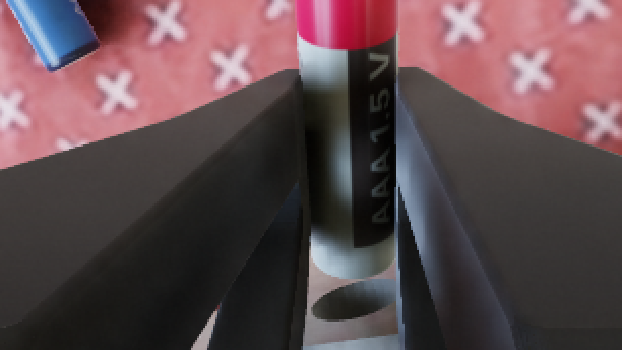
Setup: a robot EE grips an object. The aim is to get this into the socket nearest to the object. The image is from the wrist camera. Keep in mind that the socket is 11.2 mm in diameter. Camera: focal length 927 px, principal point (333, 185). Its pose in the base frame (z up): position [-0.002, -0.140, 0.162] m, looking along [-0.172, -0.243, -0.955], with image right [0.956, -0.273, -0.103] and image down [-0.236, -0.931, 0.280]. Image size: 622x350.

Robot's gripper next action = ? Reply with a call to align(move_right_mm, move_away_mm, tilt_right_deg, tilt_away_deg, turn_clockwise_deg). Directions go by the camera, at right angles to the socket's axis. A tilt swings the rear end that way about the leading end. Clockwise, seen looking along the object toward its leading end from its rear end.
align(-1.1, -2.4, -10, 22, 0)
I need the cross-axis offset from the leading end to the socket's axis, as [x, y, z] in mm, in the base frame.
[-0.6, 0.0, 2.6]
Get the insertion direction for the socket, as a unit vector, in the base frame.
[-0.02, -1.00, 0.00]
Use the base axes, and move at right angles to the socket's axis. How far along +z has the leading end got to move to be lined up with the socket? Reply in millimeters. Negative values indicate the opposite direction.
3
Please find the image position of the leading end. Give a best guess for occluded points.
(354, 254)
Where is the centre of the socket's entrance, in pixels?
(357, 298)
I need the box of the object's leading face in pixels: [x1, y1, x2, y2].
[311, 227, 398, 283]
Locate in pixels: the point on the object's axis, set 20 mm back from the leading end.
(350, 109)
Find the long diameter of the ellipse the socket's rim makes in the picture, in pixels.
95
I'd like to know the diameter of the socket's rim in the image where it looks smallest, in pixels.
35
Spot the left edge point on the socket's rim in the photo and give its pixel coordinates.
(311, 311)
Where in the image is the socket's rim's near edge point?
(362, 316)
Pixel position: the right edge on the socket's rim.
(403, 286)
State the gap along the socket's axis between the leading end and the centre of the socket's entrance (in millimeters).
5
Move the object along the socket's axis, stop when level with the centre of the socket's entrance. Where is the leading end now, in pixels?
(364, 289)
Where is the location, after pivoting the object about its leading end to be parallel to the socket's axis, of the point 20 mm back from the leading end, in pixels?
(310, 93)
